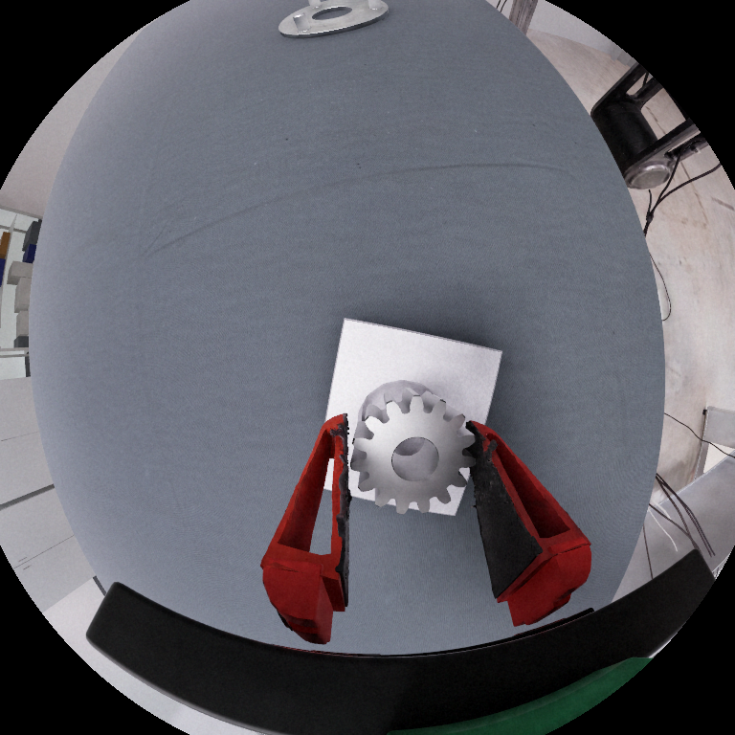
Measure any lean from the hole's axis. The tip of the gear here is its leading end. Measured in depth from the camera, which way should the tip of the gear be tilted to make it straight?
Toward the camera
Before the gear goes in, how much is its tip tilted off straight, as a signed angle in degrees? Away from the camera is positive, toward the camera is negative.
+2.5°
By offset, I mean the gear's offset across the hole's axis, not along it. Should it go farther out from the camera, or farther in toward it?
Farther out from the camera, 1.0 mm.
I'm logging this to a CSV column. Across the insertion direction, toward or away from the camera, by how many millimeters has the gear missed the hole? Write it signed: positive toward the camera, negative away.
1.0
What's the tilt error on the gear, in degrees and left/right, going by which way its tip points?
6.1° left
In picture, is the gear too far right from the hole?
Yes
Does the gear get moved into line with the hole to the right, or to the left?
left
